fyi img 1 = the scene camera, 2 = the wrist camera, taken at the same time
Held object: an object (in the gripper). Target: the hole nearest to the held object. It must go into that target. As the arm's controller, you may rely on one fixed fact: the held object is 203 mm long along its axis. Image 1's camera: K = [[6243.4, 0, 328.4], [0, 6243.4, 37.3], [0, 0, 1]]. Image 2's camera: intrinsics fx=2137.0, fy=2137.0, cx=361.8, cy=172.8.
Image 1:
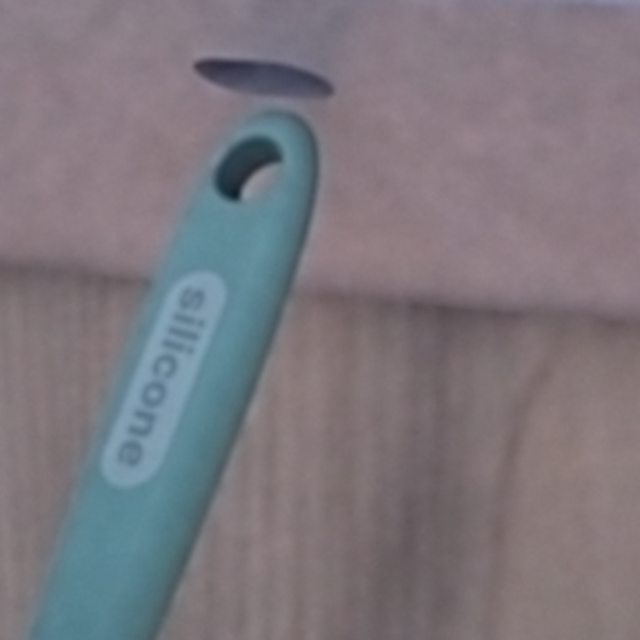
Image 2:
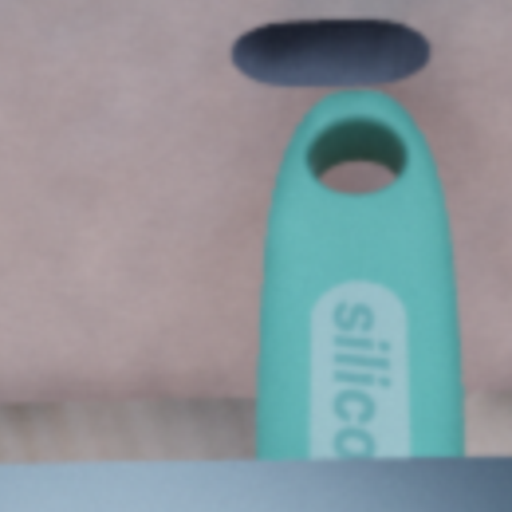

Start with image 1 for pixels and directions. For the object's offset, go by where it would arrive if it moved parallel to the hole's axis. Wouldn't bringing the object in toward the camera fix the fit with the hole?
Yes

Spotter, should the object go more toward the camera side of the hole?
Yes

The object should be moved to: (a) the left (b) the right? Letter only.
a

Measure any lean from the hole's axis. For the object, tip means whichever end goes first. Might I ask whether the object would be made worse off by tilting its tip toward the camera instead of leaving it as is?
No

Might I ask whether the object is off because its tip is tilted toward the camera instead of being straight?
No

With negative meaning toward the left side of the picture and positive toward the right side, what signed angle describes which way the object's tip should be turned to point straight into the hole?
-4°

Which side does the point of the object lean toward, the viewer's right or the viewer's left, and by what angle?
The viewer's right, 4°
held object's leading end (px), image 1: (286, 114)
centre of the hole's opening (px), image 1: (264, 78)
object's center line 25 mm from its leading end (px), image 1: (205, 331)
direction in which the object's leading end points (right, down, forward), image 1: [0.32, -0.86, 0.40]
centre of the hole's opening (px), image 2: (330, 54)
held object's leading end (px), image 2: (356, 99)
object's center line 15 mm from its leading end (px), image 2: (358, 251)
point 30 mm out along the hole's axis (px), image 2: (335, 393)
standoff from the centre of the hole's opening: 0.3 cm
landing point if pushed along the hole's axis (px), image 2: (356, 72)
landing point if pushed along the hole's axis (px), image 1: (293, 90)
